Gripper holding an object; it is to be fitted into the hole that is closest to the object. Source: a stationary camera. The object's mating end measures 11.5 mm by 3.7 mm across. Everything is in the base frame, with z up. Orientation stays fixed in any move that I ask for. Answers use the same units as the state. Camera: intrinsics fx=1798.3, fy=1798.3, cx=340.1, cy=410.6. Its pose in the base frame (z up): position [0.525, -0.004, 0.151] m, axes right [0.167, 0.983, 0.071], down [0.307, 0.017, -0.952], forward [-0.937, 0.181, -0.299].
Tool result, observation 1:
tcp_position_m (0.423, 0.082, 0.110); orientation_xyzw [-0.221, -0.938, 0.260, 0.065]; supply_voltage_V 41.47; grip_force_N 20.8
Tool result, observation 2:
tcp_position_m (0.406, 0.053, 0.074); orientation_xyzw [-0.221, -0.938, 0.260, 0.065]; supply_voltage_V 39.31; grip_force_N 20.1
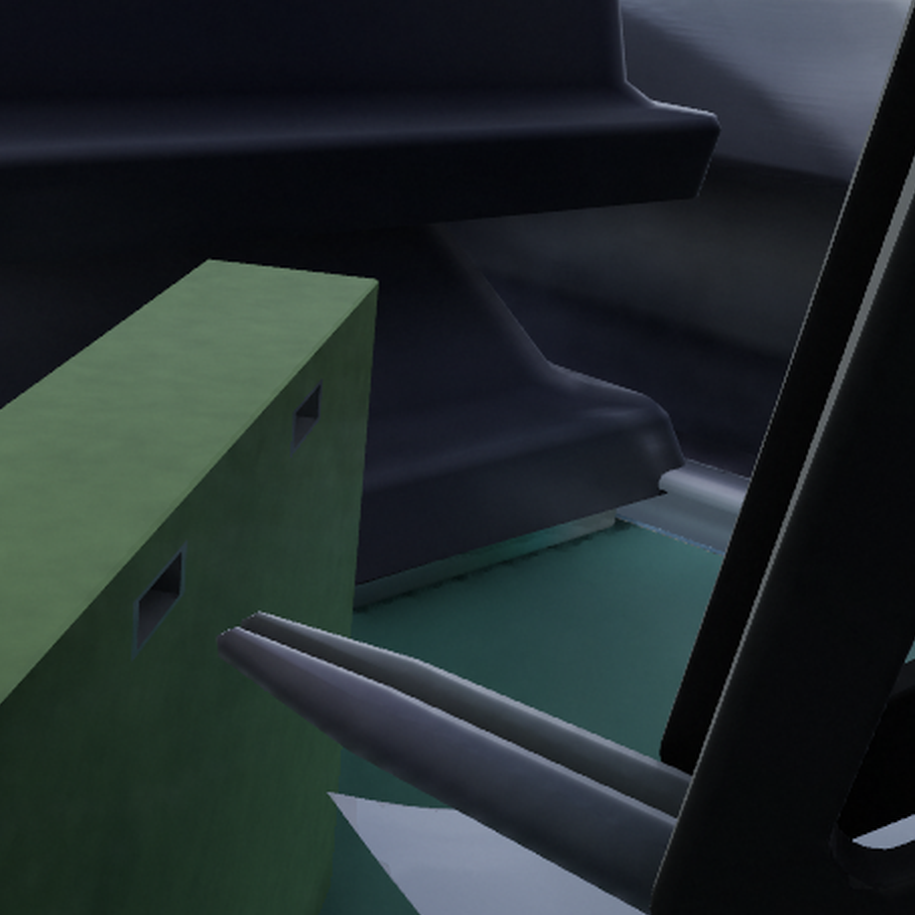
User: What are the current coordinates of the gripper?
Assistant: (0.406, 0.053, 0.074)

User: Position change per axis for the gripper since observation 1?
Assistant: (-0.017, -0.029, -0.036)

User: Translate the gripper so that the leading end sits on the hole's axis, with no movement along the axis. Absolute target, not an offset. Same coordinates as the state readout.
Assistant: (0.402, 0.054, 0.074)

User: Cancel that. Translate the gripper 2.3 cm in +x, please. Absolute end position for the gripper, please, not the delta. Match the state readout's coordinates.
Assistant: (0.429, 0.053, 0.074)
